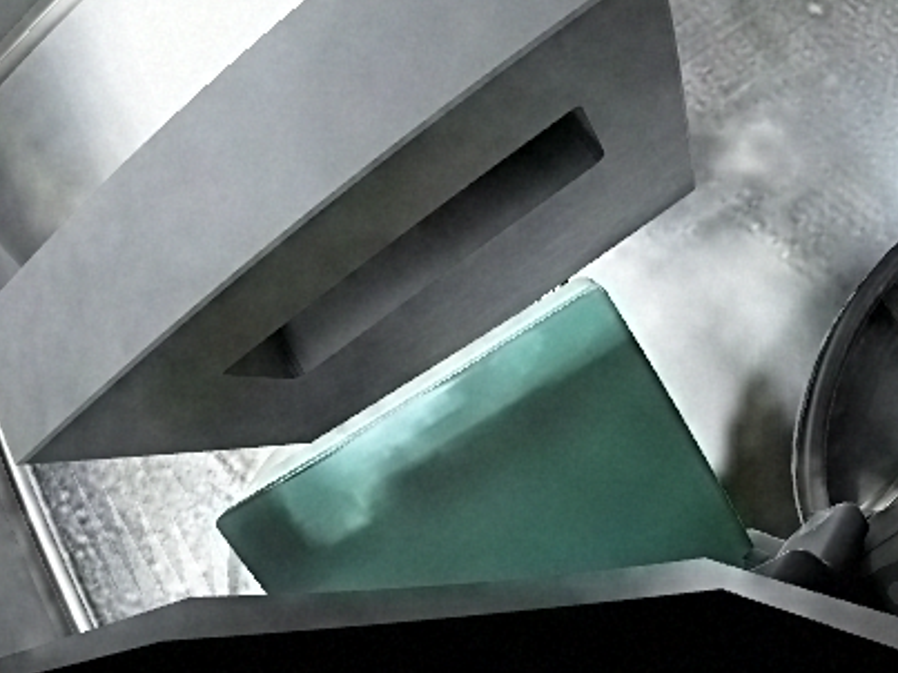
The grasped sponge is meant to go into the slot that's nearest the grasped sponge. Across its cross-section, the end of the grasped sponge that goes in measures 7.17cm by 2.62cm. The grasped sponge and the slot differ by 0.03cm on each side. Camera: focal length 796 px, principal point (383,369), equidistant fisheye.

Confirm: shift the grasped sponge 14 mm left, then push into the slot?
Not yet. That move goes the wrong way. Tilt the grasped sponge's back end 3 degrees left and 20 degrees towards the camera, pivoting on its leading end. Twist it 4 degrees counterclockwise, as seen from its back end. Shift the grasped sponge 14 mm right. Then guide it straight in.

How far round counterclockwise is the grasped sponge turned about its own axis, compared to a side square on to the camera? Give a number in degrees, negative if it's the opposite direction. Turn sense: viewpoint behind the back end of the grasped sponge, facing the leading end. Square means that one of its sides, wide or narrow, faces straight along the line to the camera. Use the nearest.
15

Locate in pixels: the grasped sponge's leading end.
(401,391)

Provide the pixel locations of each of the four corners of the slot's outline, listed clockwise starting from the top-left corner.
(219,374), (580,103), (606,156), (298,379)

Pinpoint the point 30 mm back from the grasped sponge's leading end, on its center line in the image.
(500,538)

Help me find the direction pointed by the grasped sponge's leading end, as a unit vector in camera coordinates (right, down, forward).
[-0.56, -0.82, -0.08]

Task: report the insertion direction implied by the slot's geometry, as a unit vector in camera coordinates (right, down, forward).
[-0.49, -0.84, 0.25]

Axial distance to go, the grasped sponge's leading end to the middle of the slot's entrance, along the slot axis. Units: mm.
18 mm

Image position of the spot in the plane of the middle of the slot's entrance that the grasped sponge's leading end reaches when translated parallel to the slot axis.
(349,301)

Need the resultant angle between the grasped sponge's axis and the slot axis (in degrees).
20 degrees
